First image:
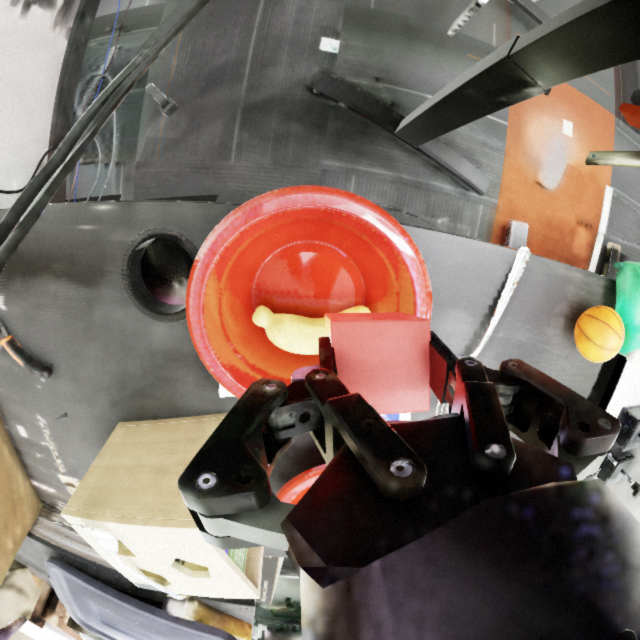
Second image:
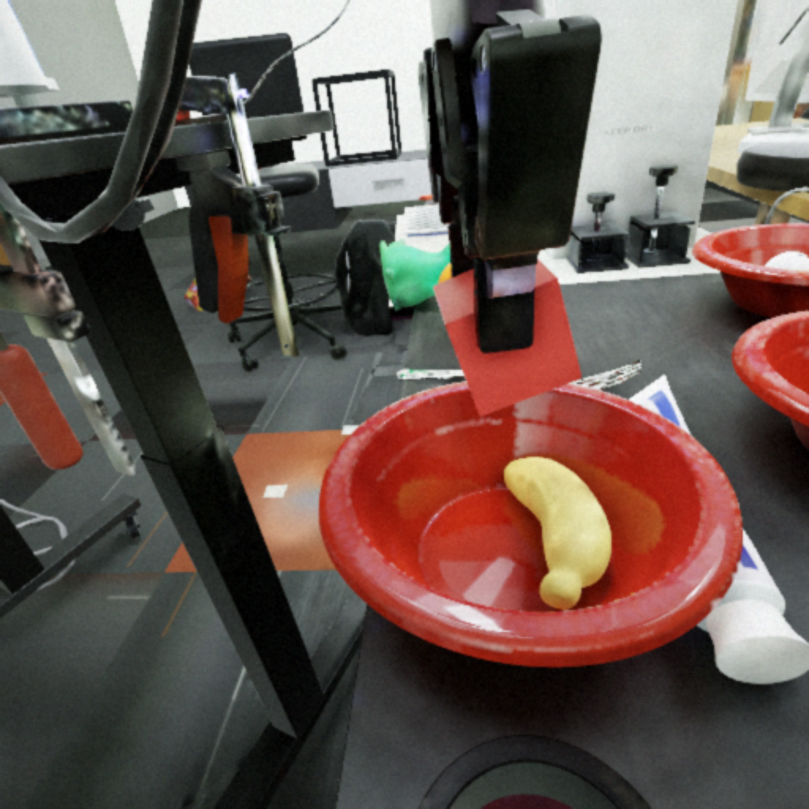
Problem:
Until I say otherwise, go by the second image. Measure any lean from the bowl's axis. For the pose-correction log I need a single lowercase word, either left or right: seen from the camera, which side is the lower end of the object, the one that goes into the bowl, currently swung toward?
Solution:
right
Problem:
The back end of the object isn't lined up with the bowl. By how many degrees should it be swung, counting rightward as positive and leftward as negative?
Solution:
+14.4°
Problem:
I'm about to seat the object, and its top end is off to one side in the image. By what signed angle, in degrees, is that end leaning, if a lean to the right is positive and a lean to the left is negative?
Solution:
-14.4°
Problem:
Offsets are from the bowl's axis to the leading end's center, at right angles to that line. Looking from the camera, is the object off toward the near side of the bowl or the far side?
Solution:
Far side
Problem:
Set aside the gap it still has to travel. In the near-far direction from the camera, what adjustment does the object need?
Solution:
Move it nearer the camera.
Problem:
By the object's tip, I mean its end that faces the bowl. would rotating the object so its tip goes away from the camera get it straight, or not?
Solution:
no
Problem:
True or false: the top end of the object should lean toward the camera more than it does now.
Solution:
False
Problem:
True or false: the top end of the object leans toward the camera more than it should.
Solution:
True
